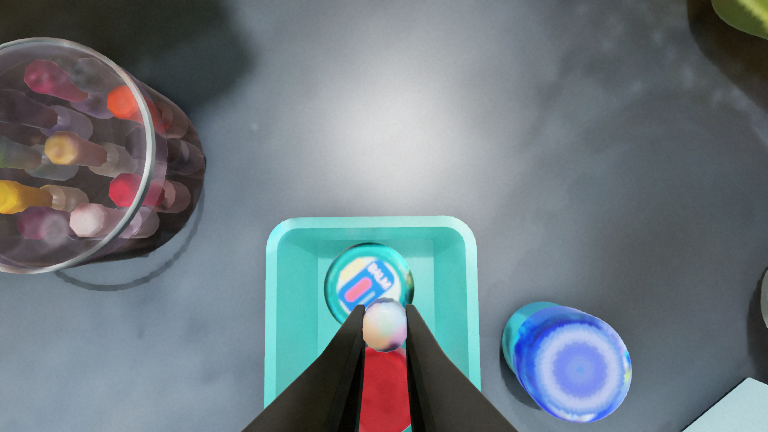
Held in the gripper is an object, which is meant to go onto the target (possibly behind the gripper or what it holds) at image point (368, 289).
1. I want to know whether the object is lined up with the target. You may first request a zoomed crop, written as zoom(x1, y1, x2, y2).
zoom(270, 190, 510, 430)
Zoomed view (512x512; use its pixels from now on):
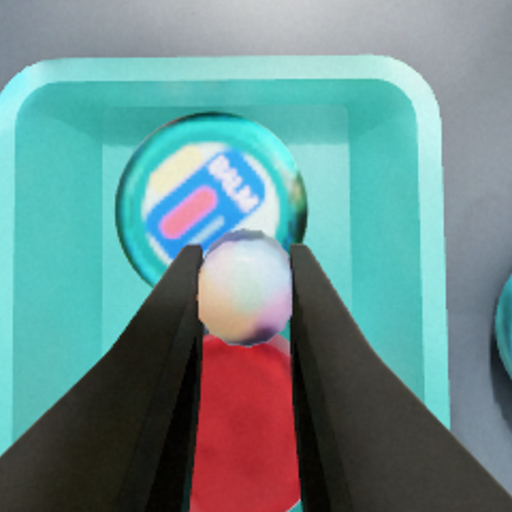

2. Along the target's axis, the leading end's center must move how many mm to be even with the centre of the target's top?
Hard to tell from nearly end-on: probably 0 to 6 mm. A look from the side would settle it.
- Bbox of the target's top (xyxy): [115, 116, 305, 309]
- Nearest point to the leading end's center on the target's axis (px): (210, 212)

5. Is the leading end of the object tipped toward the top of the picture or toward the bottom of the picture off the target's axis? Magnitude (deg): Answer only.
Up, 1°

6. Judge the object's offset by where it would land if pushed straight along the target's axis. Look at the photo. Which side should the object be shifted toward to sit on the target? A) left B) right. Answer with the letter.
A

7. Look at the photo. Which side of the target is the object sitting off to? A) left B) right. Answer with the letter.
B
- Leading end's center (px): (246, 274)
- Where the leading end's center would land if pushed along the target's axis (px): (246, 274)
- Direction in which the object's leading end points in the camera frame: [0.03, 0.04, 1.00]

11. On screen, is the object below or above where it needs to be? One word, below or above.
below

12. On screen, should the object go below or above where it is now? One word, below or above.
above
